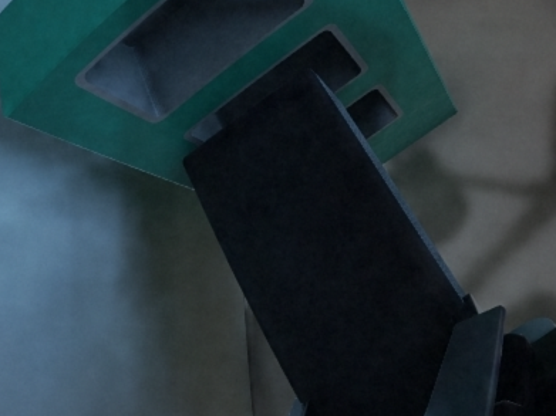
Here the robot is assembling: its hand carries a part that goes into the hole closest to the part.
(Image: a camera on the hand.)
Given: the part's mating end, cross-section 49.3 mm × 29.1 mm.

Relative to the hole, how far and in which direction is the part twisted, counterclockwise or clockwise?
It's twisted 2° clockwise.

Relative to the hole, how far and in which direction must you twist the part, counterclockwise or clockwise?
Twist it 2° counterclockwise.

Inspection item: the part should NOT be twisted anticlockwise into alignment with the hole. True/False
False

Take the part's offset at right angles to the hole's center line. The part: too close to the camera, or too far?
Too far

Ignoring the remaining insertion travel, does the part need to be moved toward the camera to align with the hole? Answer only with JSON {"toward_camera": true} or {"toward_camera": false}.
{"toward_camera": true}

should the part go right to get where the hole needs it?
yes
